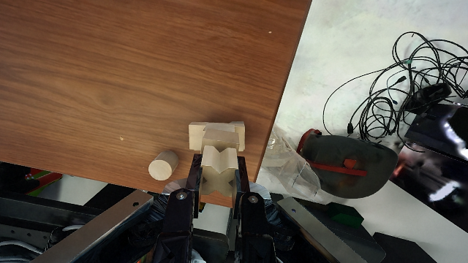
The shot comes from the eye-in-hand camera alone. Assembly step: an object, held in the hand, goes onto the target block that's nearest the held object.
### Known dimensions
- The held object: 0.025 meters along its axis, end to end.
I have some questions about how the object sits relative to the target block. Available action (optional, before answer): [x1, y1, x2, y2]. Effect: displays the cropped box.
[170, 100, 270, 200]
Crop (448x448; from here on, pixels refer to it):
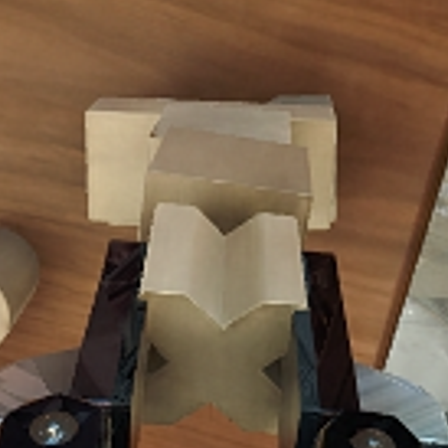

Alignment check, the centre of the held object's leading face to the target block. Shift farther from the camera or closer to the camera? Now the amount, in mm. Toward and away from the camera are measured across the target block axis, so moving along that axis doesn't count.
0.1 mm farther

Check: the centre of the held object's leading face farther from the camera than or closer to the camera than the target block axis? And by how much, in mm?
0.1 mm closer

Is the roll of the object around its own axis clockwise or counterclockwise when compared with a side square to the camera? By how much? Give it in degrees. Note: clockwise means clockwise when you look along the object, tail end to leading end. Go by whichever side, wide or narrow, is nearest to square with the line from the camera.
4.4° clockwise

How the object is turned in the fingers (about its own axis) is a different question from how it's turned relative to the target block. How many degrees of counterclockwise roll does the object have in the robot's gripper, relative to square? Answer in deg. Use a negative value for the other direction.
-2.0

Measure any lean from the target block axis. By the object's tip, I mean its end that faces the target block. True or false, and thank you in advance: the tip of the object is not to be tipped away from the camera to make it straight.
False
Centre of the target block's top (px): (218, 259)
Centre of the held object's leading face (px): (219, 269)
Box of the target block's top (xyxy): [126, 169, 314, 343]
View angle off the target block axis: 24.9°
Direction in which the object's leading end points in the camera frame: [-0.05, -0.42, 0.91]
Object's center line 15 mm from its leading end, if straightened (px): (212, 311)
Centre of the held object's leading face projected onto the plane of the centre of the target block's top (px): (221, 259)
